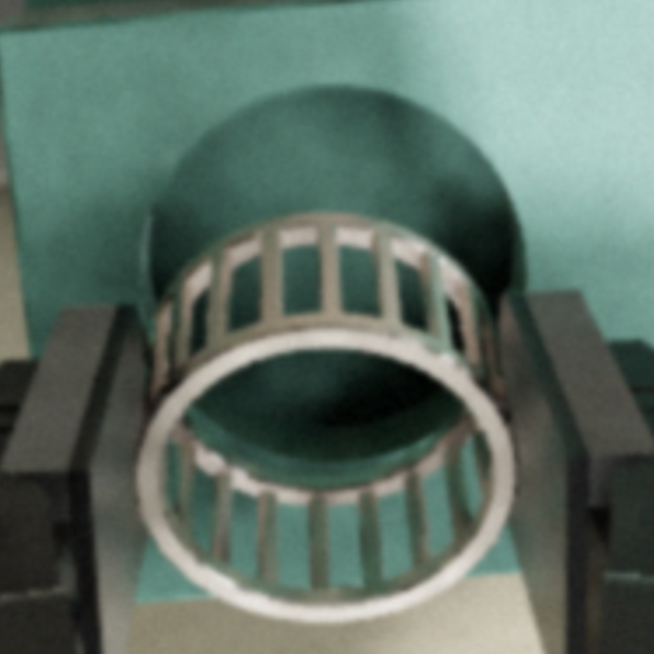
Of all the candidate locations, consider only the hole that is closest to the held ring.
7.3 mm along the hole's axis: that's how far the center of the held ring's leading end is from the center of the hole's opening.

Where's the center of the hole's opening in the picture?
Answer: (332, 277)
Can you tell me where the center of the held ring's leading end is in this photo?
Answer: (321, 359)
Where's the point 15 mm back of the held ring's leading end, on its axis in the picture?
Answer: (325, 461)
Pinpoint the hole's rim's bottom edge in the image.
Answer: (331, 461)
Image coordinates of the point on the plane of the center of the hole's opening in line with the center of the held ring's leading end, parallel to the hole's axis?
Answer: (319, 338)
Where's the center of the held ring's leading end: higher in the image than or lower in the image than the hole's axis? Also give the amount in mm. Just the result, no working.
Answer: lower, 6.2 mm
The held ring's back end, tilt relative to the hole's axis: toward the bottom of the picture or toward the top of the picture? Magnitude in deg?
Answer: down, 20°
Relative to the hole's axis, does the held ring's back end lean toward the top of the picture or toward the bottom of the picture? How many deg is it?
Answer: down, 20°
